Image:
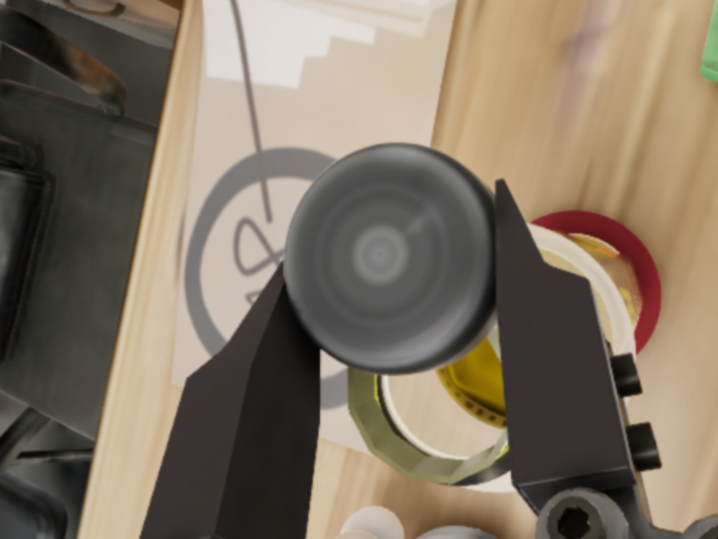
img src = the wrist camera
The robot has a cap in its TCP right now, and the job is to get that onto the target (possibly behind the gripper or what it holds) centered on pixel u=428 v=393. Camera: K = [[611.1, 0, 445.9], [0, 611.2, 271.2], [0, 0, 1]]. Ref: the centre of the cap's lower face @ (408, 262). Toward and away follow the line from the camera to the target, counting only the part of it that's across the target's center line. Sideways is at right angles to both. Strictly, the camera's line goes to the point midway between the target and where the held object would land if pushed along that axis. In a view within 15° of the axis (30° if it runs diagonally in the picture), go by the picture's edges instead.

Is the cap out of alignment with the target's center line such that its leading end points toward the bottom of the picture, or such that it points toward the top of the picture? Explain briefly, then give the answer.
Leading end at (408, 262)
10 mm back along its center line: (387, 257)
If it were straight, that would be at (386, 264)
The difference has a component of 6.1 px toward the top of the picture
At about 5.81 px/mm, that's 6.1 / 5.81 = 1.0 mm
Its back end leans asin(1.0 / 10) = 6° that way, so its leading end points toward the bottom of the picture
Answer: down
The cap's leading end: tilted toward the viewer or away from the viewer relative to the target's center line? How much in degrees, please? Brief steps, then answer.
Leading end at (408, 262)
10 mm back along its center line: (387, 257)
If it were straight, that would be at (386, 264)
The difference has a component of 3.6 px toward the viewer
At about 5.4 px/mm, that's 3.6 / 5.4 = 0.7 mm
Its back end leans asin(0.7 / 10) = 4° that way, so its leading end points away from the viewer
Answer: 4° away
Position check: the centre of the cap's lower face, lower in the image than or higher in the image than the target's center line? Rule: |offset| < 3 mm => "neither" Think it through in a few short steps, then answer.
Leading end at (408, 262), target at (428, 393)
Gap along the axis ≈ 2.8 mm
Pushed straight on, it lands at (413, 262)
Its miss has a component of 128.5 px toward the top of the picture
Scale that way ≈ 5.24 px/mm
Offset = 128.5 / 5.24 = 24.5 mm
Answer: higher
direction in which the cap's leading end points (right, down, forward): [0.29, 0.08, 0.95]
